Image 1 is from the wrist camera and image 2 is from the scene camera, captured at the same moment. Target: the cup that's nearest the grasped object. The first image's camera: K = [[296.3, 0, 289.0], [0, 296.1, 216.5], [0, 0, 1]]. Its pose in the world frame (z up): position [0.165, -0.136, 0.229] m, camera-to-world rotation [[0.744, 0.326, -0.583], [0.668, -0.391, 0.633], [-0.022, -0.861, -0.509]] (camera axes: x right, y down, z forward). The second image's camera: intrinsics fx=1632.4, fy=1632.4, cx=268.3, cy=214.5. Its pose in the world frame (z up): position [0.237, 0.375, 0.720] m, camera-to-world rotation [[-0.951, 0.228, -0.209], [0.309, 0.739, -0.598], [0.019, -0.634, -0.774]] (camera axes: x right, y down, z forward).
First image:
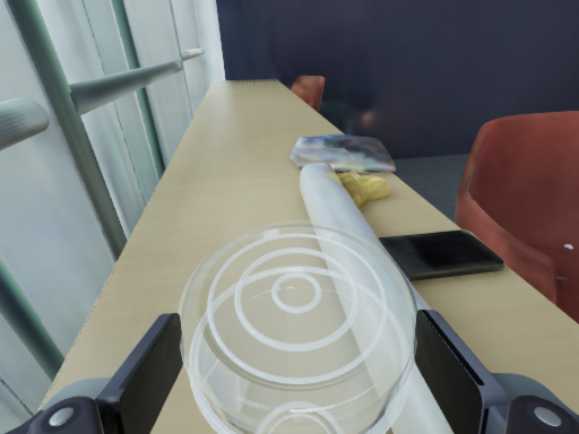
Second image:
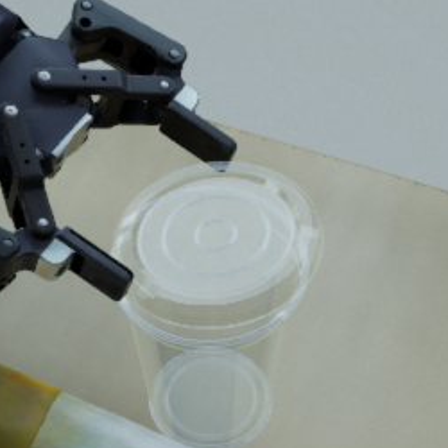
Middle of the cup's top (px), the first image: [298, 333]
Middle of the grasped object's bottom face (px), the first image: [296, 303]
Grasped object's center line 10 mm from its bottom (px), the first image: [296, 288]
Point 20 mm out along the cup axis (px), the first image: [298, 300]
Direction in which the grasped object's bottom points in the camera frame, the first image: [0.02, 0.79, 0.61]
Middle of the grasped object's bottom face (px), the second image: [217, 246]
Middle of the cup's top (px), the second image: [209, 261]
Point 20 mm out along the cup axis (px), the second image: [208, 235]
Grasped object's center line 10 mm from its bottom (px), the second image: [215, 231]
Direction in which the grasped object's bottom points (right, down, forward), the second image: [0.09, 0.68, 0.73]
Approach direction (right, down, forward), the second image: [-0.02, 0.63, 0.77]
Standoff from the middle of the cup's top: 14 mm
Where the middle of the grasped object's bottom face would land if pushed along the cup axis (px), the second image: [218, 264]
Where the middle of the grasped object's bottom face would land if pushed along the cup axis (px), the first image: [297, 324]

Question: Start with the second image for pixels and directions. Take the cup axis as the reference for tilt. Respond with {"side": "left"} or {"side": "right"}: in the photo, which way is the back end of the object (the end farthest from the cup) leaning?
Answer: {"side": "left"}

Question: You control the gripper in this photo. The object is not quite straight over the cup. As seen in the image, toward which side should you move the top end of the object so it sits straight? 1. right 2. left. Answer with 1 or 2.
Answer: 1

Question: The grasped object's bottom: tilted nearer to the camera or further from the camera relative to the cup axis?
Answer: Nearer

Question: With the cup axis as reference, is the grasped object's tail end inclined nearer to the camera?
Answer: No

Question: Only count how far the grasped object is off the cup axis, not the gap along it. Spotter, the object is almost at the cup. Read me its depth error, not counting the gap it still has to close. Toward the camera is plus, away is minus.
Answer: +2 mm

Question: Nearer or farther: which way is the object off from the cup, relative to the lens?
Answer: Nearer

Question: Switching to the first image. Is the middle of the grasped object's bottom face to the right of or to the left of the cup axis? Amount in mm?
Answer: Left, 1 mm

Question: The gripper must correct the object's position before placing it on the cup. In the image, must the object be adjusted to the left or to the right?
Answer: To the right
